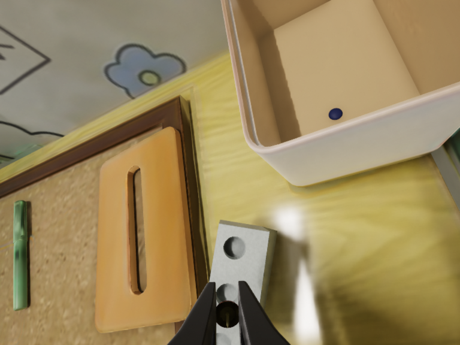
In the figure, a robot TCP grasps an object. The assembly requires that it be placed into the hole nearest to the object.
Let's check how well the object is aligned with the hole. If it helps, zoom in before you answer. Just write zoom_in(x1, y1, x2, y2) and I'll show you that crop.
zoom_in(160, 225, 280, 345)
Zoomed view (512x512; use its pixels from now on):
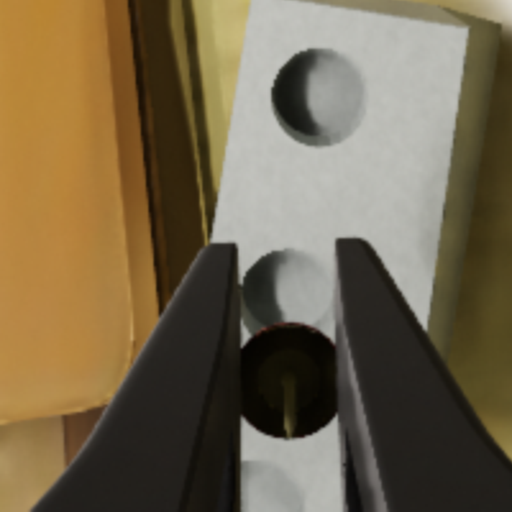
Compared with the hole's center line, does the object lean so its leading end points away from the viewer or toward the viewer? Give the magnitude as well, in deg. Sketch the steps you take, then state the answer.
If it were straight, the object would be seen about 22° from end-on
It's seen about 30° from end-on
Its rear end leans 30 - 22 = 8° away from the viewer, so its leading end points toward the viewer
Answer: Toward, 8°
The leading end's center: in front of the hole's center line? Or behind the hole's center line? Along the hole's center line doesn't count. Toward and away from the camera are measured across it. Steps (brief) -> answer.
Leading end at [289, 366], hole at [288, 300]
Gap along the axis ≈ 33.5 mm
Pushed straight in, it lands at [287, 252]
Its miss has a component of 47.9 px toward the viewer
Scale that way ≈ 8.25 px/mm
Offset = 47.9 / 8.25 = 5.8 mm
Answer: In front
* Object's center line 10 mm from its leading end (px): [289, 432]
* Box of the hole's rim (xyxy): [238, 248, 337, 353]
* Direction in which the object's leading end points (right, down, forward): [-0.02, -0.01, 1.00]
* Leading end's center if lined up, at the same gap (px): [290, 431]
